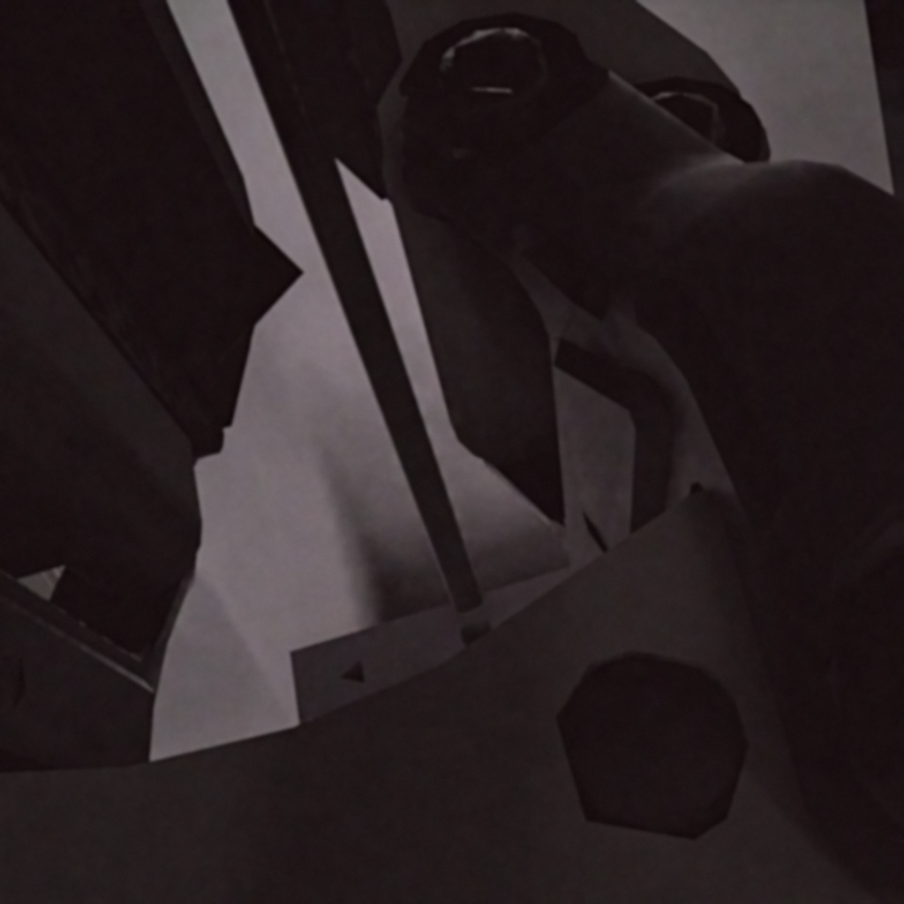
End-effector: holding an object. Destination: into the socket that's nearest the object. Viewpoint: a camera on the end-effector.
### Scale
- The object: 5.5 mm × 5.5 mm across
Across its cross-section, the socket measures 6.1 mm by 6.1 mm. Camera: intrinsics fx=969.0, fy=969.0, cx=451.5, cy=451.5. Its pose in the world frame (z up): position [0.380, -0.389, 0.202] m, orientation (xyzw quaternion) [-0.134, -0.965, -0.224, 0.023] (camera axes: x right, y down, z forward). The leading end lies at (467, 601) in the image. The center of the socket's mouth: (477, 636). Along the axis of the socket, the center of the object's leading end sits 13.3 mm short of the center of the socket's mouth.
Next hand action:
Roll the object 6.5 degrees clockwise, as seen from its back end. Then guide it straight in.

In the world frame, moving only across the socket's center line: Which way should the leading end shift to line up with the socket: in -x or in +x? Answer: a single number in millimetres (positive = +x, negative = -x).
0.5

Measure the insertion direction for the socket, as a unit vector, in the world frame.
[0.00, 0.91, -0.40]

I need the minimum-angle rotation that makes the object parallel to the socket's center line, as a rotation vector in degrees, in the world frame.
[1, 0, 0]
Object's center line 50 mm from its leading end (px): (407, 429)
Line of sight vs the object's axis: 31.0 degrees
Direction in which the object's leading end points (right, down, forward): [0.19, 0.61, 0.77]
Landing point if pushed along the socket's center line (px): (479, 635)
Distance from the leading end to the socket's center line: 0.5 mm
